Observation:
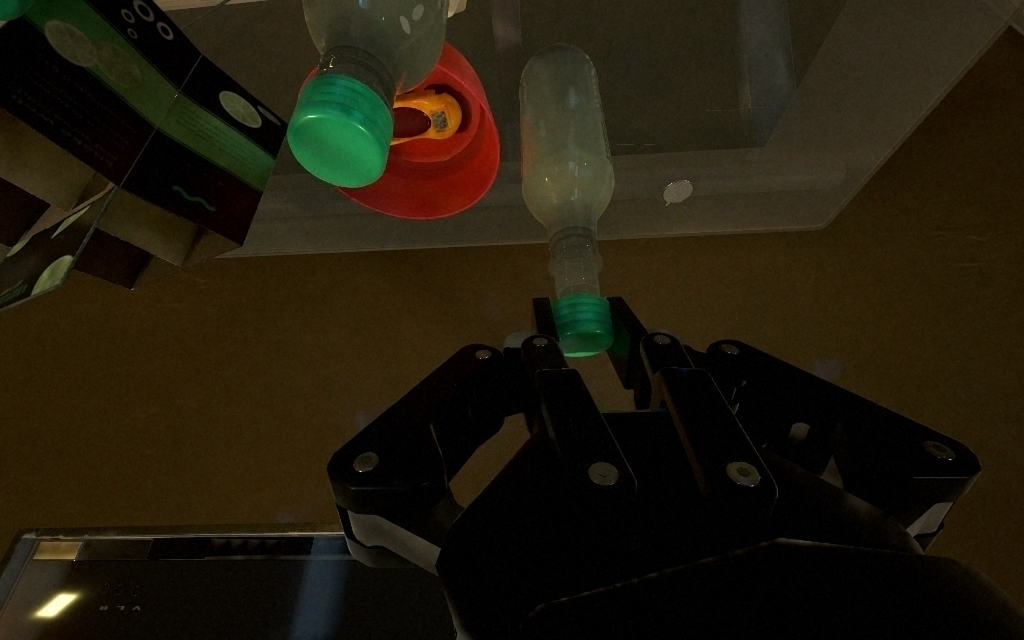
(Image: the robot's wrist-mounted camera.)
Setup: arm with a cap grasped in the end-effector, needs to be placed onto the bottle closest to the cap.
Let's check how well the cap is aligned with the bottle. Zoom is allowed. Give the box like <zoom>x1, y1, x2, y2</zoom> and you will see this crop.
<zoom>500, 230, 670, 400</zoom>
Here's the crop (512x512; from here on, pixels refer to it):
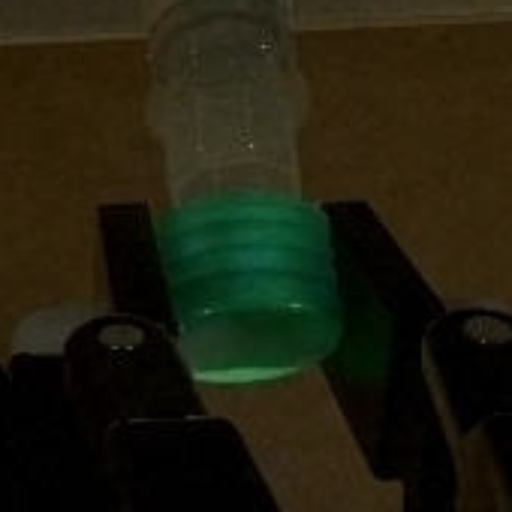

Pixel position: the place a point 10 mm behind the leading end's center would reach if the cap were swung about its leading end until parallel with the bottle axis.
(240, 300)

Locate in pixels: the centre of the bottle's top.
(235, 195)

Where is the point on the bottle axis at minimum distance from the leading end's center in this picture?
(243, 271)

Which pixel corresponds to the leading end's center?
(234, 235)

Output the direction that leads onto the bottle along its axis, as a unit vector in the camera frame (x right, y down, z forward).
[-0.01, -0.88, 0.48]

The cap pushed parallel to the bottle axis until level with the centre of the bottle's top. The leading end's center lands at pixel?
(226, 156)

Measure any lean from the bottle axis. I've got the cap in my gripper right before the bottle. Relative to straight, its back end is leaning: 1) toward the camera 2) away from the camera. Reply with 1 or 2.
2

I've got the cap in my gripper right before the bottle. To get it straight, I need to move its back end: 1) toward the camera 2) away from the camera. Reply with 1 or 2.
1

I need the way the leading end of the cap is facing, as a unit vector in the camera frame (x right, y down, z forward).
[-0.03, -0.89, 0.45]

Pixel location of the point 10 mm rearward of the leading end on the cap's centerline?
(242, 301)

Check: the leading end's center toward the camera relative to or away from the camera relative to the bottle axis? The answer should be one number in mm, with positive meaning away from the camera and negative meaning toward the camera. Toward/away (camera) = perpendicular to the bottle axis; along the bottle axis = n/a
-10.6

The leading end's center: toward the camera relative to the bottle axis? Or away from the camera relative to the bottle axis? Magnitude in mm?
Toward, 10.6 mm
